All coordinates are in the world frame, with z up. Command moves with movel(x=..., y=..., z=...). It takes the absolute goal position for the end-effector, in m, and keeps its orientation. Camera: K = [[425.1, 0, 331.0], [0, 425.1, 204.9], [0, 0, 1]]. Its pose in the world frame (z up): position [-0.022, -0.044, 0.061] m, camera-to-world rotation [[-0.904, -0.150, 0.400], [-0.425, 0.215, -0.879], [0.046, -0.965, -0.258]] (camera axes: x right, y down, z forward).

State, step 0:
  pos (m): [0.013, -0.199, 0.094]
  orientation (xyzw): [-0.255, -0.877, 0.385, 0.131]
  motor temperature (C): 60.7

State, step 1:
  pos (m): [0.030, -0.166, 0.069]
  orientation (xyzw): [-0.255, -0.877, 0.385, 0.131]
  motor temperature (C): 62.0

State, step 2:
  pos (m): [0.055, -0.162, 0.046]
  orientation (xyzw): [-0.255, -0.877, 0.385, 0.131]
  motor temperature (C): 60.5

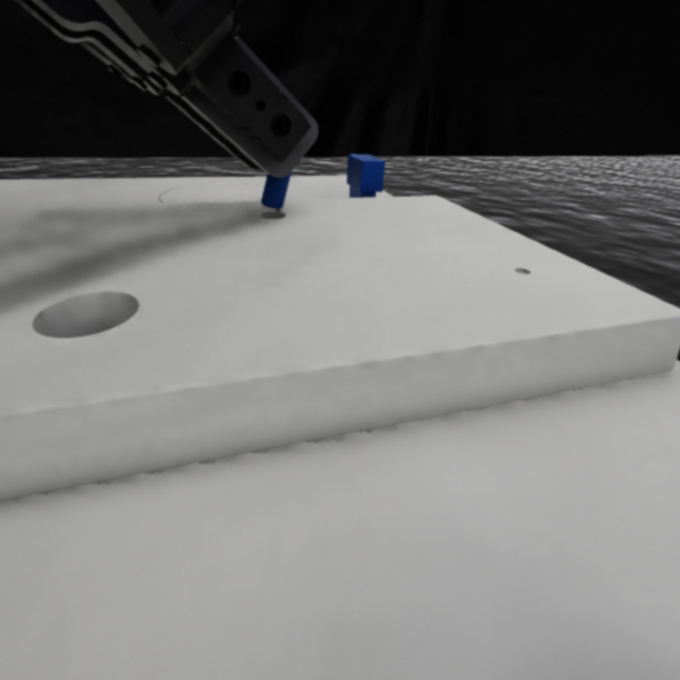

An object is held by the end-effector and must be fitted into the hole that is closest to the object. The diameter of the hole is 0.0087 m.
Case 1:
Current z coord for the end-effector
0.046
